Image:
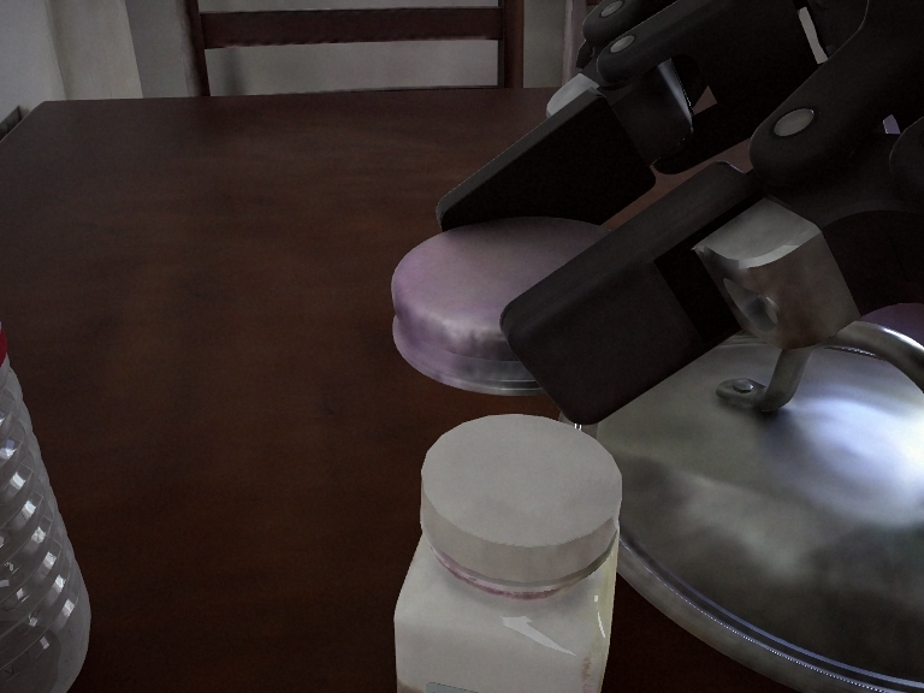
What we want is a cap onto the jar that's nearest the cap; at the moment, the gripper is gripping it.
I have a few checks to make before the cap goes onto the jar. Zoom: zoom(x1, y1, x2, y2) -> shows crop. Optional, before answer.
zoom(330, 150, 740, 560)
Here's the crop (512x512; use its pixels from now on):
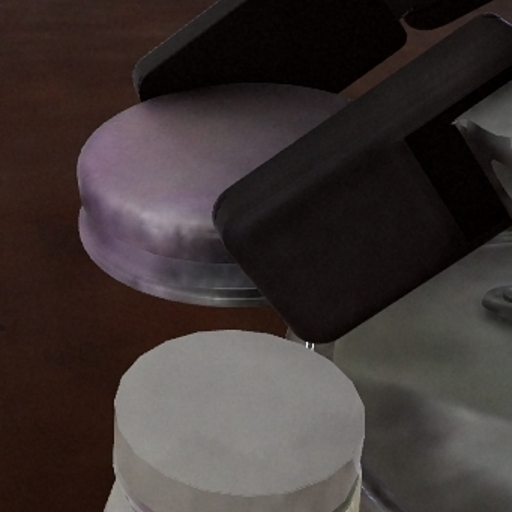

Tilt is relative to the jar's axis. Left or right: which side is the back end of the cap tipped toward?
Left

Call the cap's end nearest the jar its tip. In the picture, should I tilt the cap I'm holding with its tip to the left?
Yes
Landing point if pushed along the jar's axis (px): (227,407)
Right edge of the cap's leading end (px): (410,213)
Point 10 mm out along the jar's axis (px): (243,352)
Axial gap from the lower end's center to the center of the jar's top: 34 mm
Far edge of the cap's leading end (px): (248,144)
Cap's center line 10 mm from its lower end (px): (239,148)
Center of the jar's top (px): (239,403)
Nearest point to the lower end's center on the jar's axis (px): (254,212)
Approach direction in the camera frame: [-0.02, 0.85, 0.52]
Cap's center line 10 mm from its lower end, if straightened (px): (246,148)
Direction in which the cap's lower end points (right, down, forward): [0.07, 0.86, 0.51]
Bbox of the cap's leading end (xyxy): [80, 144, 408, 309]
